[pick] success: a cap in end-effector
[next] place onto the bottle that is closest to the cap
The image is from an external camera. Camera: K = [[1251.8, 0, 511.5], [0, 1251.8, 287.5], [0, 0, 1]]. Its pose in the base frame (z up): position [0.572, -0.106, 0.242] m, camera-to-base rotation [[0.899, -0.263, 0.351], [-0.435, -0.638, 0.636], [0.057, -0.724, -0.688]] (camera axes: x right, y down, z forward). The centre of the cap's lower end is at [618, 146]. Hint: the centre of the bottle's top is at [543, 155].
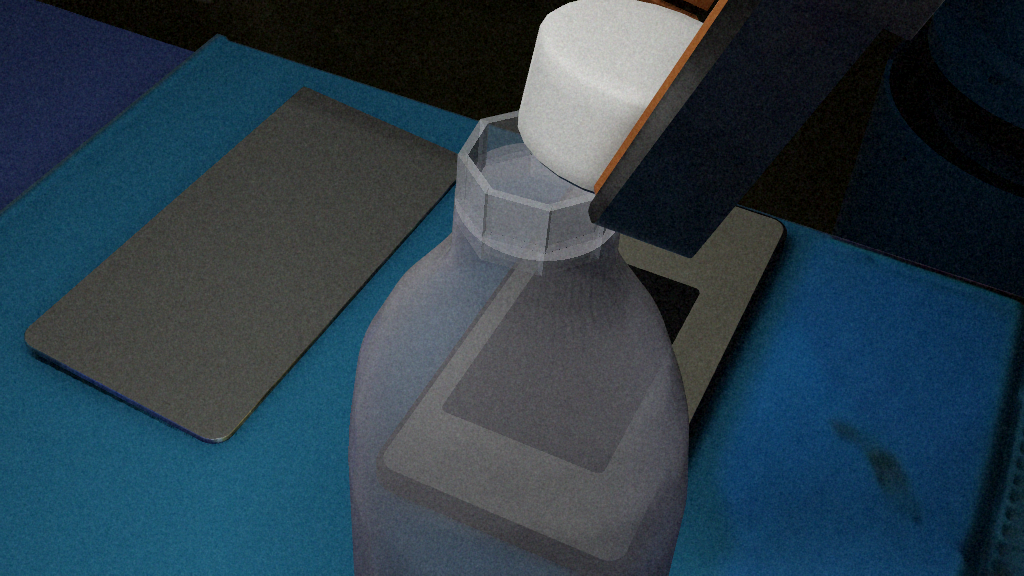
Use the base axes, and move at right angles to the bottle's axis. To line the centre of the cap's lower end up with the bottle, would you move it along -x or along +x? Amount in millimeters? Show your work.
Move right ≈ -10.6 mm, along [0.85, -0.53, 0.00]
Move farther from the camera ≈ 0.9 mm, along [0.53, 0.85, 0.00]
x: -10.6 × 0.85 + 0.9 × 0.53 = -8.5 mm
Answer: -x, 8.5 mm
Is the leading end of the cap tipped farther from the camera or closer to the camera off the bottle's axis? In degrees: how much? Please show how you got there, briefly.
Leading end at [618, 146]
10 mm back along its center line: [637, 86]
If it were straight, that would be at [626, 87]
The difference has a component of 3.8 px farther from the camera
At about 4.1 px/mm, that's 3.8 / 4.1 = 0.9 mm
Its rear end leans asin(0.9 / 10) = 5° that way, so its leading end points closer to the camera
Answer: closer, 5 degrees
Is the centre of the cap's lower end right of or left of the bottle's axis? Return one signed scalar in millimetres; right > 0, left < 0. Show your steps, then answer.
Leading end at [618, 146], bottle at [543, 155]
Gap along the axis ≈ 3.9 mm
Pushed straight on, it lands at [615, 167]
Its miss has a component of 73.3 px right
Scale that way ≈ 6.88 px/mm
Offset = 73.3 / 6.88 = 10.7 mm
Answer: 10.7
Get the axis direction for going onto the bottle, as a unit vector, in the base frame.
[0.00, 0.00, -1.00]
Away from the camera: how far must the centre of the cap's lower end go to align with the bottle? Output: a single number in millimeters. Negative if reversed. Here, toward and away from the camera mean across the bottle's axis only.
0.9
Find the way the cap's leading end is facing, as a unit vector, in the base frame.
[-0.17, 0.00, -0.99]
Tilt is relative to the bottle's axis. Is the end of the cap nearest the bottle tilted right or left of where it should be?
left
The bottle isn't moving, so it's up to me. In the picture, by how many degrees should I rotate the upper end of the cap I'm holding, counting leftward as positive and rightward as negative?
8°
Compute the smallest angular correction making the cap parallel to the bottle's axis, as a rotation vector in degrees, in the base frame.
[0, -10, 0]
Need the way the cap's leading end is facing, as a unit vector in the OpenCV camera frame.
[-0.20, 0.76, 0.62]
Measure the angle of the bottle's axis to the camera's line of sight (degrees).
53 degrees
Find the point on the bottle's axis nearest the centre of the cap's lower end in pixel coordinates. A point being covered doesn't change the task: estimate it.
[545, 134]
